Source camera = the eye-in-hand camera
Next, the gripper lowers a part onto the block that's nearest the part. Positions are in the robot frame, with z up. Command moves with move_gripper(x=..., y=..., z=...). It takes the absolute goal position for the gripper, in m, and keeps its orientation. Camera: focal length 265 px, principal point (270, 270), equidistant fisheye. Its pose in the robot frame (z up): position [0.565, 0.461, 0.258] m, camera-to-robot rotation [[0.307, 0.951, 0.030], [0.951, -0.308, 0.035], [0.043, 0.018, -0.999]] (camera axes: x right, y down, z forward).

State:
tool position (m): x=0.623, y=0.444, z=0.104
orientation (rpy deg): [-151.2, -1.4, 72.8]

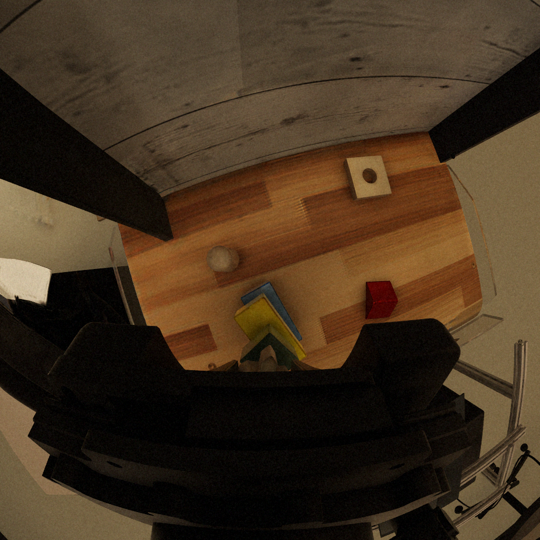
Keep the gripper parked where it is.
move_gripper(x=0.623, y=0.444, z=0.104)
